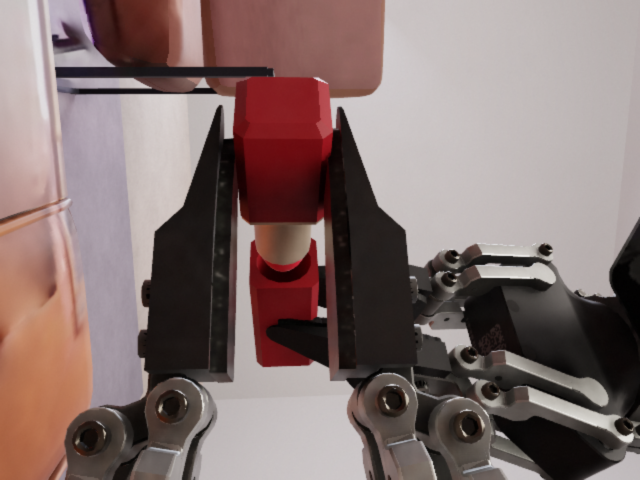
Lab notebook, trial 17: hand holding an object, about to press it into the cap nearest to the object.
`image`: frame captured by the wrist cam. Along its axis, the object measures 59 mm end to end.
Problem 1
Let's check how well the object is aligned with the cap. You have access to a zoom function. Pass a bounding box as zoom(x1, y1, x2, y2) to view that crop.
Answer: zoom(160, 130, 400, 370)
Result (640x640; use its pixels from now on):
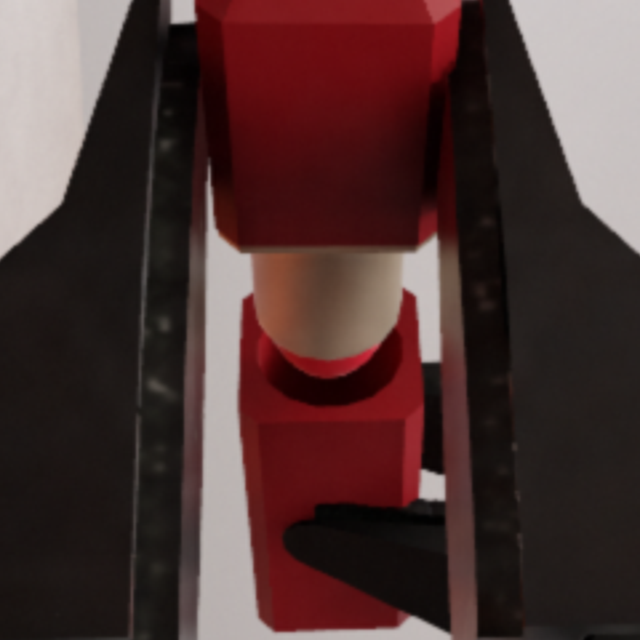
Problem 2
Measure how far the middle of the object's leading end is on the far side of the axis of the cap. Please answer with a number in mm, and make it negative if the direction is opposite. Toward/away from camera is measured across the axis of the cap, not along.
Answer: -3.6
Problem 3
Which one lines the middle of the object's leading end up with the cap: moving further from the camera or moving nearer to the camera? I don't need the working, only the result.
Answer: further
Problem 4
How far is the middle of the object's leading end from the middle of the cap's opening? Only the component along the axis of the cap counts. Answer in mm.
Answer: 3.7 mm
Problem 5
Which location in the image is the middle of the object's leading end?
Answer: (327, 352)
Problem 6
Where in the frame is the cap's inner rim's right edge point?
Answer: (403, 348)
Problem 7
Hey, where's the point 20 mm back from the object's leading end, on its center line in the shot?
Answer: (327, 236)
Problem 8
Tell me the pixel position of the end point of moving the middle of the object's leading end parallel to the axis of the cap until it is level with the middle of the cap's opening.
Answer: (328, 374)
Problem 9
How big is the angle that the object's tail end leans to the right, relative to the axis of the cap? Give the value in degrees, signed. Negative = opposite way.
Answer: 0.8
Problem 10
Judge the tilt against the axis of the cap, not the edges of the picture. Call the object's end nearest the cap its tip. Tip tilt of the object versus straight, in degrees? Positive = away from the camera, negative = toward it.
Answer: +5.0°
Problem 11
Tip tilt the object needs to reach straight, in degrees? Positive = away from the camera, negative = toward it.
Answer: -5.0°
